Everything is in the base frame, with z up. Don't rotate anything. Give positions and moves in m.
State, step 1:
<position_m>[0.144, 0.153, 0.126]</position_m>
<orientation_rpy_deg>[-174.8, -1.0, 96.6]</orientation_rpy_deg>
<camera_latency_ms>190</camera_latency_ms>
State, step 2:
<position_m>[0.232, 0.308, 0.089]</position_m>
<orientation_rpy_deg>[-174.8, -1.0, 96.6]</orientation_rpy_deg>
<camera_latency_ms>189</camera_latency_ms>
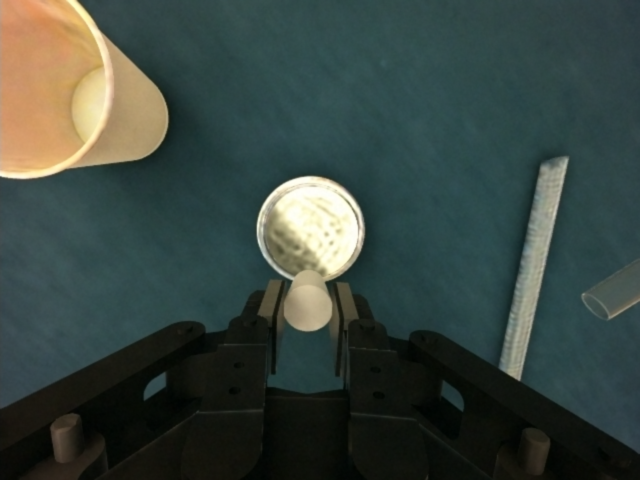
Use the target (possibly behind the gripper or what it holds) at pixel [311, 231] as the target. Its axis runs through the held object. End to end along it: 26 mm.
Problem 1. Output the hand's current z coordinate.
0.089

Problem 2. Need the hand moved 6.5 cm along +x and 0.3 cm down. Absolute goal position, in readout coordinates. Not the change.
[0.297, 0.308, 0.086]
